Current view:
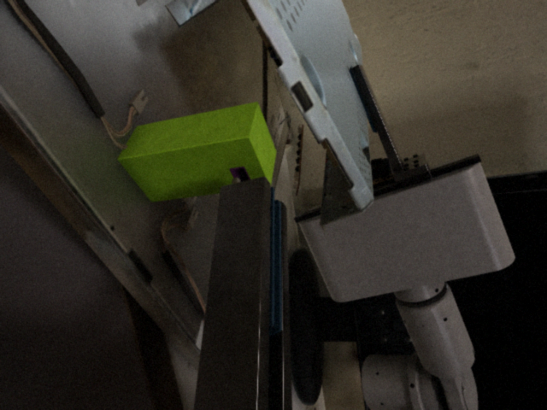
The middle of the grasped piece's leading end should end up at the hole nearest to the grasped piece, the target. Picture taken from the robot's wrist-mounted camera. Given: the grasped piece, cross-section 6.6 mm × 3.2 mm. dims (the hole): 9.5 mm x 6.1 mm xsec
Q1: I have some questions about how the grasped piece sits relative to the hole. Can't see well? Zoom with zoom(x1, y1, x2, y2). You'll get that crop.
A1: zoom(180, 120, 280, 220)
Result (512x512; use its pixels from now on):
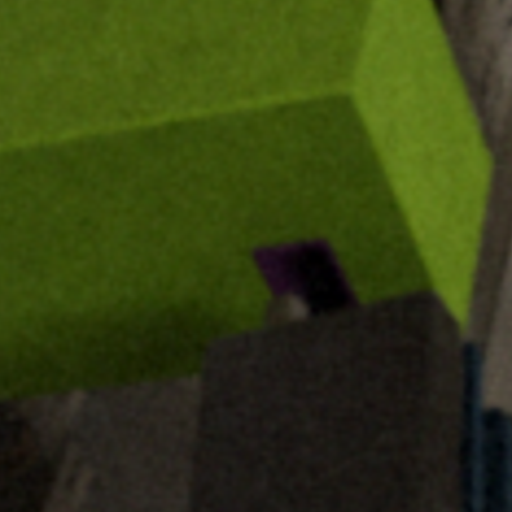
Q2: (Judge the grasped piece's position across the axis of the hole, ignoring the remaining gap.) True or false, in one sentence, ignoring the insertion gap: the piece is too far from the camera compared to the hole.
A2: False, it is not too far from the camera.
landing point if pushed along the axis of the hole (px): (315, 262)
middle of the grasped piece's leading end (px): (301, 316)
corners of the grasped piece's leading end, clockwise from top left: (264, 301), (293, 291), (338, 330), (309, 340)
